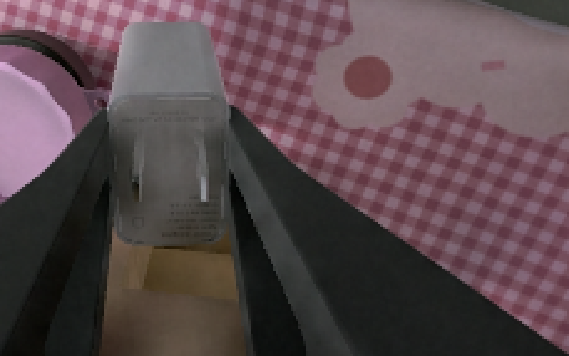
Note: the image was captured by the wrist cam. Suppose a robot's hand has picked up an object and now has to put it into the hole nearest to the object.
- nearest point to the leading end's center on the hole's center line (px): (190, 189)
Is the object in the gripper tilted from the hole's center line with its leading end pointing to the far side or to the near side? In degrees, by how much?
9° to the far side
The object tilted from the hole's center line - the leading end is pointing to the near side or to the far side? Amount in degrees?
9° to the far side
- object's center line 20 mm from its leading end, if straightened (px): (169, 115)
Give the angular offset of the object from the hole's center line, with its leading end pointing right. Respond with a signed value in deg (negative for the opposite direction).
1
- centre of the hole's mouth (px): (190, 230)
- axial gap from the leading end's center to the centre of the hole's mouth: 12.1 mm
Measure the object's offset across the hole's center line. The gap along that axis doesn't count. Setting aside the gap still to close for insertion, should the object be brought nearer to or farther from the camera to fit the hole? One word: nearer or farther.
nearer
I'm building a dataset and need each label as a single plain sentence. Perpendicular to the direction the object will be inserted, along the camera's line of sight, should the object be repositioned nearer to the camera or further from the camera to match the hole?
It should be repositioned nearer to the camera.
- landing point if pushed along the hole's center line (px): (169, 223)
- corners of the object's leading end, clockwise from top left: (132, 138), (203, 137), (219, 245), (121, 246)
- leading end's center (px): (169, 183)
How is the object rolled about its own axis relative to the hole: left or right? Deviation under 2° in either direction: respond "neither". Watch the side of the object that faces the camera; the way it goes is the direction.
right
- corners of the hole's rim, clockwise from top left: (151, 182), (241, 189), (246, 301), (119, 287)
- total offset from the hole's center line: 6.5 mm
